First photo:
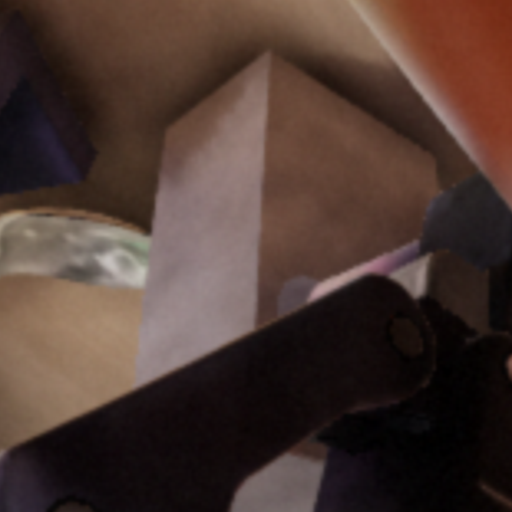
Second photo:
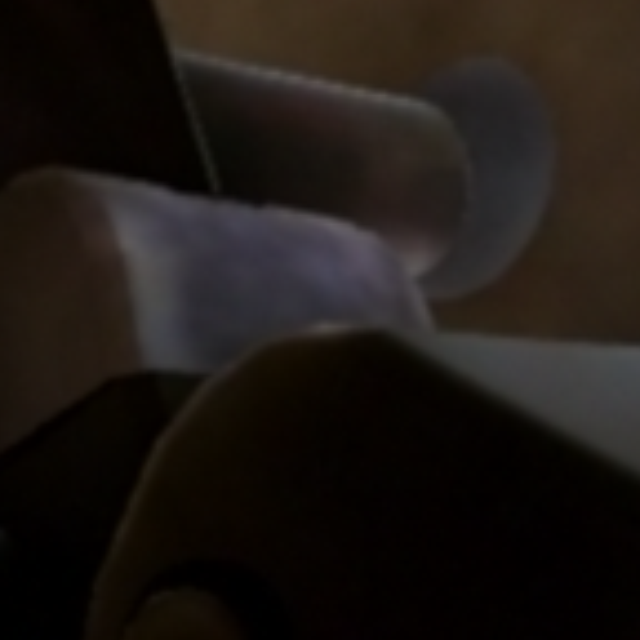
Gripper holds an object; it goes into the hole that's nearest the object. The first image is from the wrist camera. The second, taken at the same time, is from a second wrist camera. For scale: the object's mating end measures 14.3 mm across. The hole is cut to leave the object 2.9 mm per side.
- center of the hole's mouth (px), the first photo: (318, 324)
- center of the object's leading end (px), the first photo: (335, 317)
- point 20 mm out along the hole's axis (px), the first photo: (393, 283)
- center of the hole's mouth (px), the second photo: (457, 176)
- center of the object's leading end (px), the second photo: (403, 191)
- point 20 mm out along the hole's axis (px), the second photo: (271, 125)
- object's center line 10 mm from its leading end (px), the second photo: (313, 180)
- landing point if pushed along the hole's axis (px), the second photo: (457, 205)
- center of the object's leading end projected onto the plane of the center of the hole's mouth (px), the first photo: (312, 329)
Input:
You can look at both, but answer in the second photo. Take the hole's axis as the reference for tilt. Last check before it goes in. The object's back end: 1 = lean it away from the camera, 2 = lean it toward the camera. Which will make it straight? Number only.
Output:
1
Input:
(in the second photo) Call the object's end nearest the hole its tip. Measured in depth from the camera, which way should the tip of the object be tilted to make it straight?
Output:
Toward the camera
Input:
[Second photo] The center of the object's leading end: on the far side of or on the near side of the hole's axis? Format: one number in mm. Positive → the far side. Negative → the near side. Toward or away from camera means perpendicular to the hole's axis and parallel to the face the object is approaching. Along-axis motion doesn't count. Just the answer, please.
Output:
-1.0
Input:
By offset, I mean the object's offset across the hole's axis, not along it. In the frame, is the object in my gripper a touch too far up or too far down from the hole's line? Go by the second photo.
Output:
down
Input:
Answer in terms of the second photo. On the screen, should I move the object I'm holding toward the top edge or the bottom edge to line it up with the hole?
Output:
top
